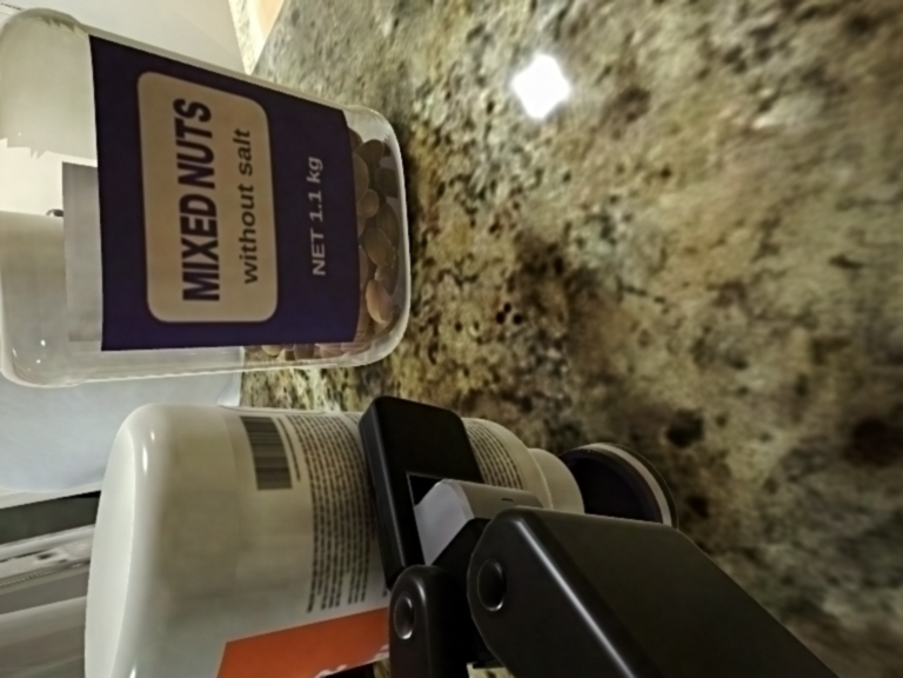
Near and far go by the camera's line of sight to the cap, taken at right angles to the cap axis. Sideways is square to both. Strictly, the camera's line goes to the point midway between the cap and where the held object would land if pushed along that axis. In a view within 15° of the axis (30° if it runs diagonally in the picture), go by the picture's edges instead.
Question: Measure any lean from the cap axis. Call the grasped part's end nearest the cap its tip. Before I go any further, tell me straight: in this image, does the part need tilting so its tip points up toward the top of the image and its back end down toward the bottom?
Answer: Yes

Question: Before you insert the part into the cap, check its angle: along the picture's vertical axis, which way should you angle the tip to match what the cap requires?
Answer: Up

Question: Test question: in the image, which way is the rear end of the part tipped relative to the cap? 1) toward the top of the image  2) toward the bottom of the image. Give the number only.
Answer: 1

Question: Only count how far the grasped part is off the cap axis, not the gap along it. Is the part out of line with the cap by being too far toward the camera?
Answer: No

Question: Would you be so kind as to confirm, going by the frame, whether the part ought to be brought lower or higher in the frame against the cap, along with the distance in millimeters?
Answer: Lower, 8 mm
